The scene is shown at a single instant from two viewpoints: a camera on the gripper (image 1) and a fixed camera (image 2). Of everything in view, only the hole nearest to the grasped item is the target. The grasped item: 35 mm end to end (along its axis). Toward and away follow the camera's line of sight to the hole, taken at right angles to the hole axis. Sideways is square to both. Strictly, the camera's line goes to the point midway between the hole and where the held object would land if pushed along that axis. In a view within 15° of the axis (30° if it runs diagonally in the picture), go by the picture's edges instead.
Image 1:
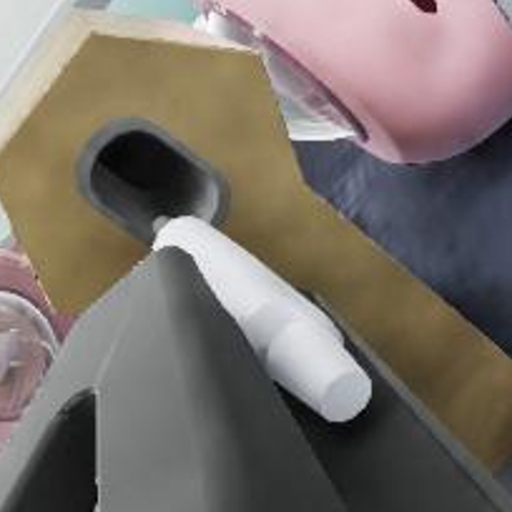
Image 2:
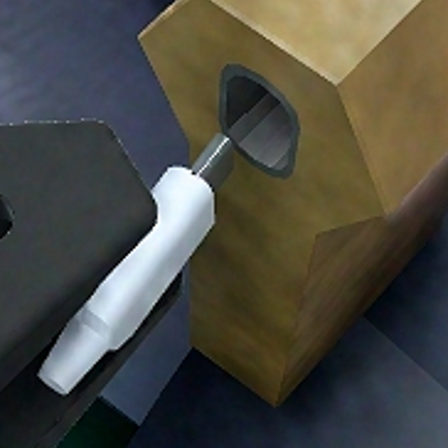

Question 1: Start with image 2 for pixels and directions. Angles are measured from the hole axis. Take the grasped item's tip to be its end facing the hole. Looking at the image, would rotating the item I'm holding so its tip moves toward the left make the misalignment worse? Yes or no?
Yes

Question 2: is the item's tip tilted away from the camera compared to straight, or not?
no

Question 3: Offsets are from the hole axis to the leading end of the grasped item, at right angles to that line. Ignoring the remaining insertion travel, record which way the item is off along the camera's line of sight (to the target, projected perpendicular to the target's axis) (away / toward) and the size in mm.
Away, 6 mm

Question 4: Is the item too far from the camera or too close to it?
Too far from the camera, by 6 mm.
